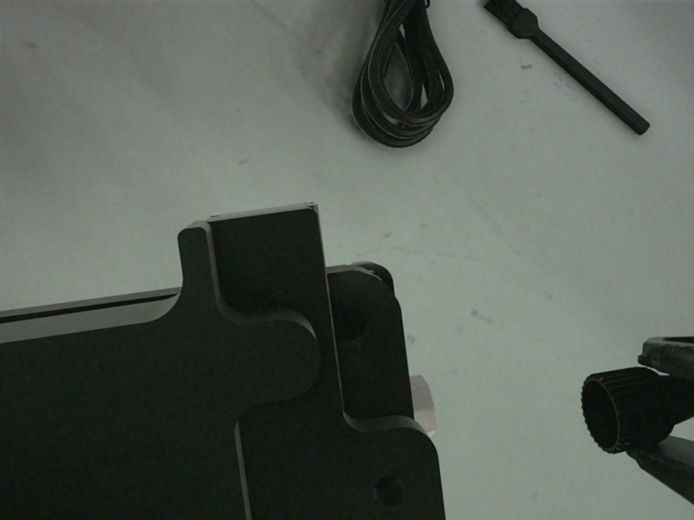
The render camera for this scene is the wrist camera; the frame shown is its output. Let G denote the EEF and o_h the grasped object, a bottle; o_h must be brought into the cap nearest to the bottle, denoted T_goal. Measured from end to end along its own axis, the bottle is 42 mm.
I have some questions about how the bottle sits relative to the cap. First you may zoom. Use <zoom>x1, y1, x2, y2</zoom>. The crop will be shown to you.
<zoom>334, 160, 694, 520</zoom>
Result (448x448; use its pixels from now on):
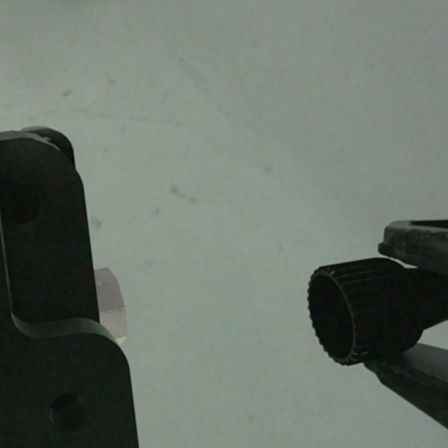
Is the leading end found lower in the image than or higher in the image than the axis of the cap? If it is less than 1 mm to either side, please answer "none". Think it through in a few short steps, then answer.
Leading end at (114, 305), cap at (330, 316)
Gap along the axis ≈ 33.8 mm
Pushed straight in, it lands at (313, 266)
Its miss has a component of 52.2 px up in the image
Scale that way ≈ 6.4 px/mm
Offset = 52.2 / 6.4 = 8.2 mm
So: Higher
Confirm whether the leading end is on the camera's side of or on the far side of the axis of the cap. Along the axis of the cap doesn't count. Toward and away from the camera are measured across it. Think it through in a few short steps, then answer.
Leading end at (114, 305), cap at (330, 316)
Gap along the axis ≈ 33.8 mm
Pushed straight in, it lands at (313, 266)
Its miss has a component of 3.7 px away from the camera
Scale that way ≈ 2.82 px/mm
Offset = 3.7 / 2.82 = 1.3 mm
So: Far side
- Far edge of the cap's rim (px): (312, 319)
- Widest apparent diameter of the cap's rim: 86 px
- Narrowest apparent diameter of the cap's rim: 38 px
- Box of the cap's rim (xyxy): [309, 274, 353, 358]
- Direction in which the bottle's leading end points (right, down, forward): [0.97, -0.16, 0.19]
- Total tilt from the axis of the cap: 0°
